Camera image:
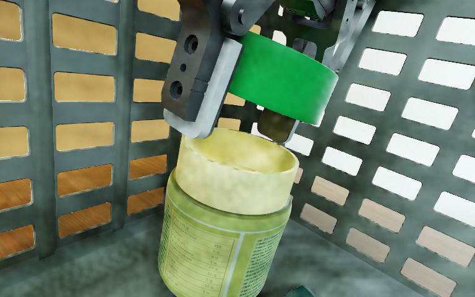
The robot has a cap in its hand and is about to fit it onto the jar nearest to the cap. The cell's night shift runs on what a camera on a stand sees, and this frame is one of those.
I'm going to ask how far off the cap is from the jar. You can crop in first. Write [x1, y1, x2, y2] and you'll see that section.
[130, 0, 370, 240]
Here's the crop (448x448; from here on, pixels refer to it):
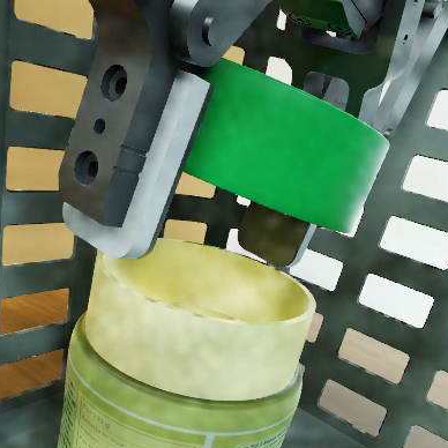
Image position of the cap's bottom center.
[227, 179]
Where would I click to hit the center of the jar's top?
[207, 274]
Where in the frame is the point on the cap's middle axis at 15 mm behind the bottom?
[250, 124]
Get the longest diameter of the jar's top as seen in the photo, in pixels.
225 px
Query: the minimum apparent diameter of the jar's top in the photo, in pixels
72 px
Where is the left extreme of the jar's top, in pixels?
[99, 248]
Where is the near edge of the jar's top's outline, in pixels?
[197, 317]
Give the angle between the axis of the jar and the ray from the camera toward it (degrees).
72°
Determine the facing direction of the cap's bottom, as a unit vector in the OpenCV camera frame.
[-0.38, 0.89, 0.25]
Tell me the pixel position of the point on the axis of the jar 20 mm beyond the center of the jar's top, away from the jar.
[224, 204]
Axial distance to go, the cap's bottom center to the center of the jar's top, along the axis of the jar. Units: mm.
26.6 mm
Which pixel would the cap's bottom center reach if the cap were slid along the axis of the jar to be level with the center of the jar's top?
[205, 273]
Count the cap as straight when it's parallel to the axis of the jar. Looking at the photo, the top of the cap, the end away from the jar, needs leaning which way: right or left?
left
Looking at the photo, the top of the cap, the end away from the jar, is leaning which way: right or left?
right
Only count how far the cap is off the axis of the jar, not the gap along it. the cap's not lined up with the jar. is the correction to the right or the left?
to the right
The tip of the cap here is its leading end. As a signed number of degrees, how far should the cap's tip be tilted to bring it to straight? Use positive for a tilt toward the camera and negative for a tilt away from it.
-4°
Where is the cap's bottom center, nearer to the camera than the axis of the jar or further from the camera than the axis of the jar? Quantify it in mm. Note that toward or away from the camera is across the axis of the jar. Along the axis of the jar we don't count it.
0.0 mm
